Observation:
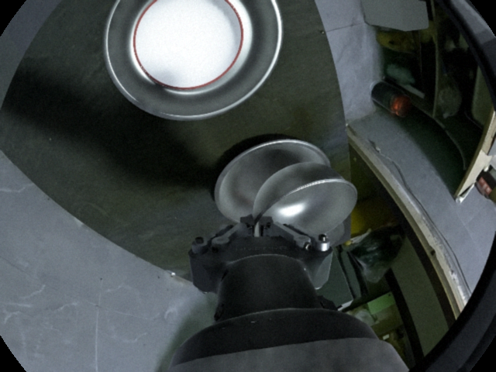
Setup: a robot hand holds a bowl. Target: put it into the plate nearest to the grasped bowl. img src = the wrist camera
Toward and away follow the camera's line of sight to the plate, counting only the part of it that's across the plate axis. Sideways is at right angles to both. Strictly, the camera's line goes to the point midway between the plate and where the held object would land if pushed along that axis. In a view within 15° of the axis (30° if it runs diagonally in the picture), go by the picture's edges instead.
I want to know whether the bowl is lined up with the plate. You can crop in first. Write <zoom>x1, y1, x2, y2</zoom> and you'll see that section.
<zoom>140, 0, 400, 260</zoom>
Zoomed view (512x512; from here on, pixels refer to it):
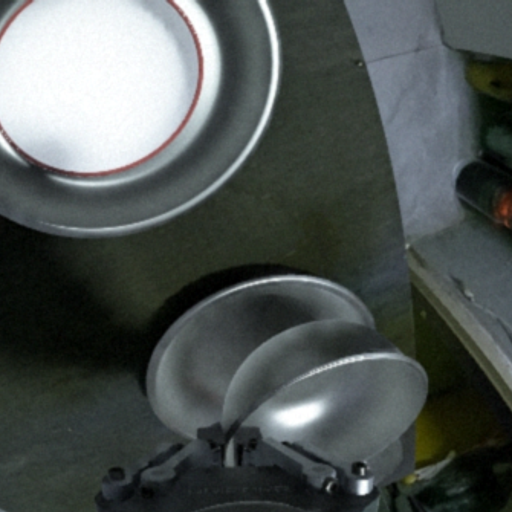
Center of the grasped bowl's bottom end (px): (301, 368)
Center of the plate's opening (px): (268, 380)
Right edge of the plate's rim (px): (371, 339)
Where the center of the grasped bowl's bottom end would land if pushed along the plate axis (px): (294, 352)
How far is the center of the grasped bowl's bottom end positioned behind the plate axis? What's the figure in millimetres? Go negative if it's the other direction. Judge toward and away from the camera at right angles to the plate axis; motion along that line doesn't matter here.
-17
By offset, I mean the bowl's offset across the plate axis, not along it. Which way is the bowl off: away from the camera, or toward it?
toward
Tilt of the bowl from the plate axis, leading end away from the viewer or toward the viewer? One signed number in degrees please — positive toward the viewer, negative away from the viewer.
3
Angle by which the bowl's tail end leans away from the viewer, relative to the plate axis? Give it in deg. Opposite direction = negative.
3
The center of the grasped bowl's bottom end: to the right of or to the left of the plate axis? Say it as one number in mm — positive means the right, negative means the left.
23
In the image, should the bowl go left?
Yes
